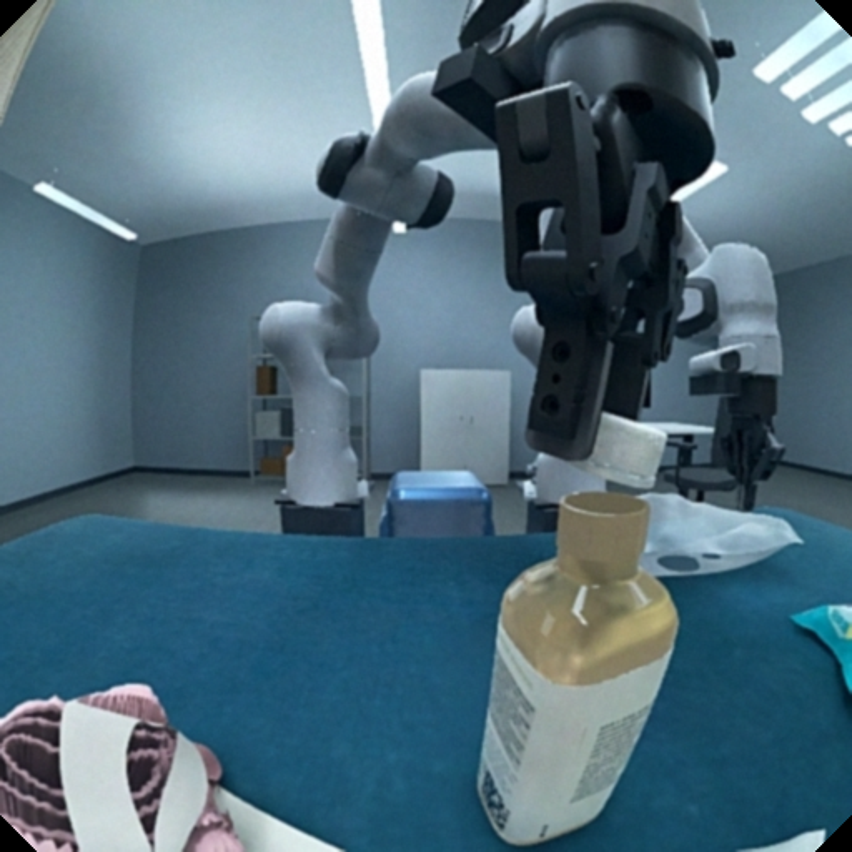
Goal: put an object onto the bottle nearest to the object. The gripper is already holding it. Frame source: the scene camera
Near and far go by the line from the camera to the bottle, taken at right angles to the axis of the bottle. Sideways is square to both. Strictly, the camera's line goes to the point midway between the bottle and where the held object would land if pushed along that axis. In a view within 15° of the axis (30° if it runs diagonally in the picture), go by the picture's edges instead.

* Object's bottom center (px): [603, 468]
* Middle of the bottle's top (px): [605, 502]
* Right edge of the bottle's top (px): [650, 505]
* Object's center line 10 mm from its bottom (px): [612, 441]
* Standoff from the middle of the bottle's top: 11 mm
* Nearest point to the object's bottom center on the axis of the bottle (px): [607, 471]
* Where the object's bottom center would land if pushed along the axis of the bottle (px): [601, 498]
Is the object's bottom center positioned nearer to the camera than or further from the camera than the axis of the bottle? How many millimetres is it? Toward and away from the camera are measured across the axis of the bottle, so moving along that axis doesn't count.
Hard to tell from this view: somewhere between 2 mm nearer and 8 mm further. A closer look or another angle would help.
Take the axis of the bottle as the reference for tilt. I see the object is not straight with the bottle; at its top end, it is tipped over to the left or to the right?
It is tipped to the right.
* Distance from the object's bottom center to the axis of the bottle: 6 mm
